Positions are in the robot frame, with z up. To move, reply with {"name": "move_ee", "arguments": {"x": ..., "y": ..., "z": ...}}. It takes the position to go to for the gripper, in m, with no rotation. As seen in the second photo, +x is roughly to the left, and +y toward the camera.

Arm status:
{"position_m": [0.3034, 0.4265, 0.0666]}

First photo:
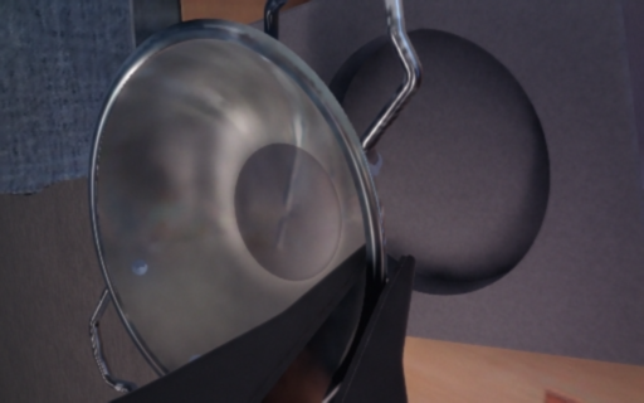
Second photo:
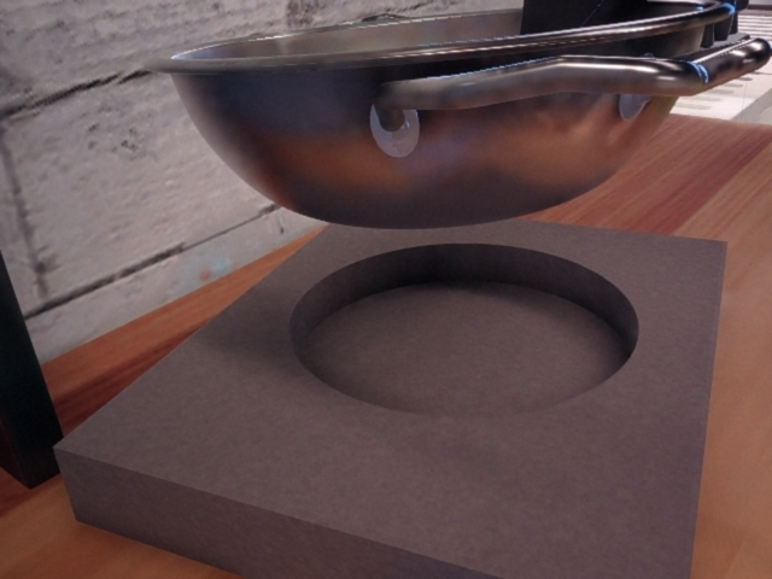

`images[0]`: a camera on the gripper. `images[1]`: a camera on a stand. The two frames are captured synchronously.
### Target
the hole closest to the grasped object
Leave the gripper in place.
{"name": "move_ee", "arguments": {"x": 0.3034, "y": 0.4265, "z": 0.0666}}
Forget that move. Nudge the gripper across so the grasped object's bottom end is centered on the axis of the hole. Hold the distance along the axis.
{"name": "move_ee", "arguments": {"x": 0.2998, "y": 0.4068, "z": 0.0666}}
